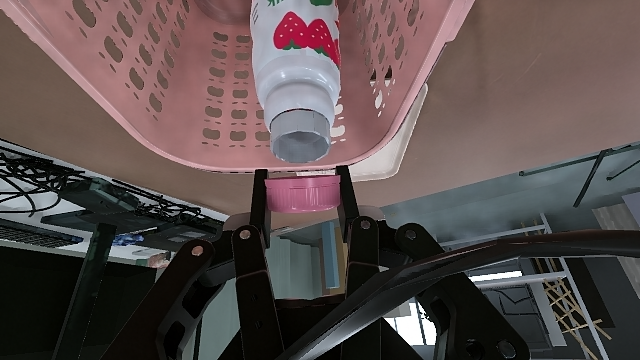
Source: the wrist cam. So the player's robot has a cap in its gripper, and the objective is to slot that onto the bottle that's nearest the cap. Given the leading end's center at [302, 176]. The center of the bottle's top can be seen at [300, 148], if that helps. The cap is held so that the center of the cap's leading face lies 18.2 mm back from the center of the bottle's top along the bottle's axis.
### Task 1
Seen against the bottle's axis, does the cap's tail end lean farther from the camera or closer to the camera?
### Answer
farther
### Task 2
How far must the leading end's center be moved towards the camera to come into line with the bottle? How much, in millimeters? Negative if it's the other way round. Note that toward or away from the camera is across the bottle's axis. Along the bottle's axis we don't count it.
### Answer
-0.2
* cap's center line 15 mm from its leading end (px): [304, 204]
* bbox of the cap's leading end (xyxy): [264, 174, 339, 179]
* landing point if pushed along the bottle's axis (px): [301, 148]
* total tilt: 29°
